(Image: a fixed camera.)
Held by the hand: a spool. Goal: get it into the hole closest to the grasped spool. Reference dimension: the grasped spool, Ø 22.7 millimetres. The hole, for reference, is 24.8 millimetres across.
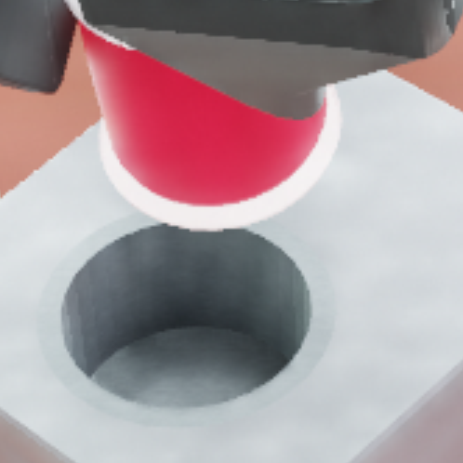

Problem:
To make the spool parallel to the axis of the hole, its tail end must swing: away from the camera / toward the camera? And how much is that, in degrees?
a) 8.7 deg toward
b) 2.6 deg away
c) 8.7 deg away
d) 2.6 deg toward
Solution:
c
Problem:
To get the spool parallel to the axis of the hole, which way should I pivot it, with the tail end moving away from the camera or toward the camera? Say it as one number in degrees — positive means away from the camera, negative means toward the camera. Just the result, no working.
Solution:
8.7
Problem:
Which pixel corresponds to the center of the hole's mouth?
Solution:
(184, 311)
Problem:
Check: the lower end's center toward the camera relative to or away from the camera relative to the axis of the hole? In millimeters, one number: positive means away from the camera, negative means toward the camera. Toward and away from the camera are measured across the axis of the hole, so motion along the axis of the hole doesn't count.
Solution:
6.0
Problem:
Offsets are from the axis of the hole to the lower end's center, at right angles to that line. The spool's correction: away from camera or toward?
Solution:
Toward the camera.
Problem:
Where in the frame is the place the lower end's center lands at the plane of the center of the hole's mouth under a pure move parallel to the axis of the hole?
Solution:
(227, 263)
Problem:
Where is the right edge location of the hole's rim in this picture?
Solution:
(311, 301)
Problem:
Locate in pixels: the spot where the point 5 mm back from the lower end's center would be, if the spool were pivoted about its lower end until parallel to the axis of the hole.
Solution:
(217, 93)
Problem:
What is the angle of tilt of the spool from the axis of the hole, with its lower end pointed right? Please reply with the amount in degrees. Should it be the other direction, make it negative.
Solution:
4.1
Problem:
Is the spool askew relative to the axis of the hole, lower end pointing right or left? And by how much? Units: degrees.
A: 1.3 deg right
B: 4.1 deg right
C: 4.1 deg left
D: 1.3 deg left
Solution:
B
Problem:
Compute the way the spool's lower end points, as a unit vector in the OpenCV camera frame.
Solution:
[0.23, 0.46, 0.85]
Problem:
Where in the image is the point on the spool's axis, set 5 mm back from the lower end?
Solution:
(214, 100)
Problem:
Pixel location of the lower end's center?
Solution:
(219, 132)
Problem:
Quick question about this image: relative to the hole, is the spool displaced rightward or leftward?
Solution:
It's displaced rightward.
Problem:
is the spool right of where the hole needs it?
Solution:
yes
